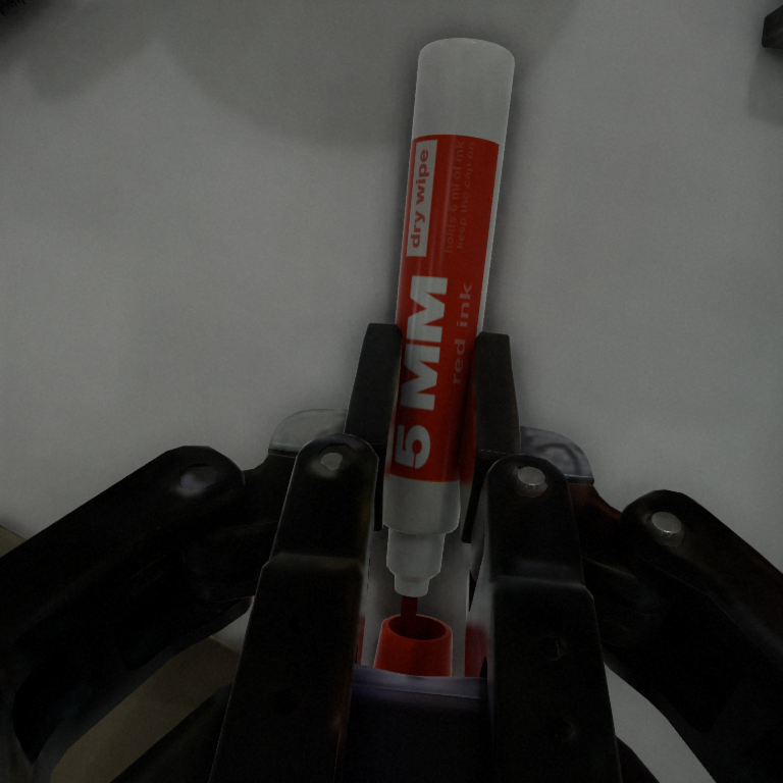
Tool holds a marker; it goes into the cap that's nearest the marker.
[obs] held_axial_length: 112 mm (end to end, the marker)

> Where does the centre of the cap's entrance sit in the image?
[417, 627]
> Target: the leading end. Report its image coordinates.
[407, 618]
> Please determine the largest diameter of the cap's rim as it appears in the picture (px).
58 px
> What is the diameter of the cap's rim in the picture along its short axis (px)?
23 px
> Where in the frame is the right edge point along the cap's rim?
[445, 631]
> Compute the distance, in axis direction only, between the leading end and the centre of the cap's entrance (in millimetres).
2.3 mm
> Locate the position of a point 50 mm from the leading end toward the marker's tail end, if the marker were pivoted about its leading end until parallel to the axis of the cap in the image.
[433, 377]
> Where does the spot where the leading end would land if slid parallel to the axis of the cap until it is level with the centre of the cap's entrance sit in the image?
[406, 629]
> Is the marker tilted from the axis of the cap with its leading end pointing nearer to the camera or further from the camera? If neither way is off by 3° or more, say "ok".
ok
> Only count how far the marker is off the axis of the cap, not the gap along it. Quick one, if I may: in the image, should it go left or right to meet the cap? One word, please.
right
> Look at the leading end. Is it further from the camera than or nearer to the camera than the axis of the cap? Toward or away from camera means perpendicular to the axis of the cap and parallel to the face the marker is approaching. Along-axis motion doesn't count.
Nearer
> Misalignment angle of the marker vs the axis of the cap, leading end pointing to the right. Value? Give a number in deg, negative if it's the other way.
0
